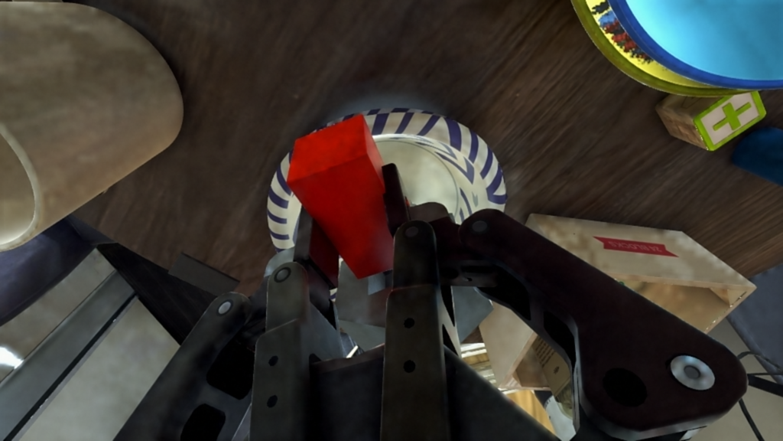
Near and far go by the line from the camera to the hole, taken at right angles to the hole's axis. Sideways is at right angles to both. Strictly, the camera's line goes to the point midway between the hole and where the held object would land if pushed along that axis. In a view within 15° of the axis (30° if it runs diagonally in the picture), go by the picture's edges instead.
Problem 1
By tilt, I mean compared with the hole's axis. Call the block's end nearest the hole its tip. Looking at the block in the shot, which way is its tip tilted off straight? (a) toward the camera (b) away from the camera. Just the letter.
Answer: b
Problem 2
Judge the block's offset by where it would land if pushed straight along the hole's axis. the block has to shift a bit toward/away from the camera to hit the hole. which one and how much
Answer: toward, 1.8 mm
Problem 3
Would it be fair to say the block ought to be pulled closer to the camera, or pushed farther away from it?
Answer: pulled
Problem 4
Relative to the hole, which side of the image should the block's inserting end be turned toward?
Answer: Right
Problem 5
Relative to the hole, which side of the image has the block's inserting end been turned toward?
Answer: Left
